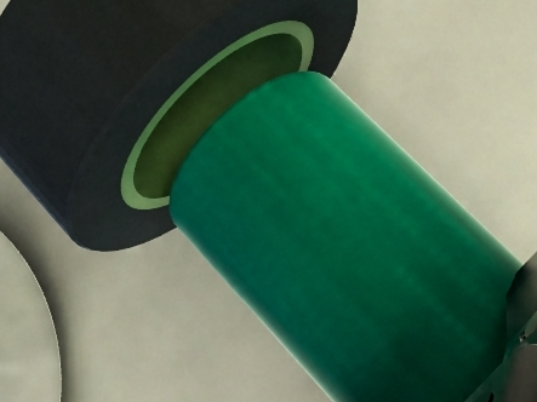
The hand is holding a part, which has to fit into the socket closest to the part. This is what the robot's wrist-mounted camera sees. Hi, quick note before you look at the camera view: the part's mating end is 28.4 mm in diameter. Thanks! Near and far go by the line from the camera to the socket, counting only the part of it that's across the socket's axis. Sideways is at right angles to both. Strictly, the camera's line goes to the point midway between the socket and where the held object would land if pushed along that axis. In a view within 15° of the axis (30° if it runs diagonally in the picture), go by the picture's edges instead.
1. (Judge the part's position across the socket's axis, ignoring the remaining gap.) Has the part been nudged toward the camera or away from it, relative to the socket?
Away from it
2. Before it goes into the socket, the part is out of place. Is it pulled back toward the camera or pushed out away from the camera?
Pushed out
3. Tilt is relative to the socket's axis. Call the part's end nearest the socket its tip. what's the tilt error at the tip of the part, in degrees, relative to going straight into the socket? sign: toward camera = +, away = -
-6°
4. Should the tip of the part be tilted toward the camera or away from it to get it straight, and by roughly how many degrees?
Toward the camera, 6°
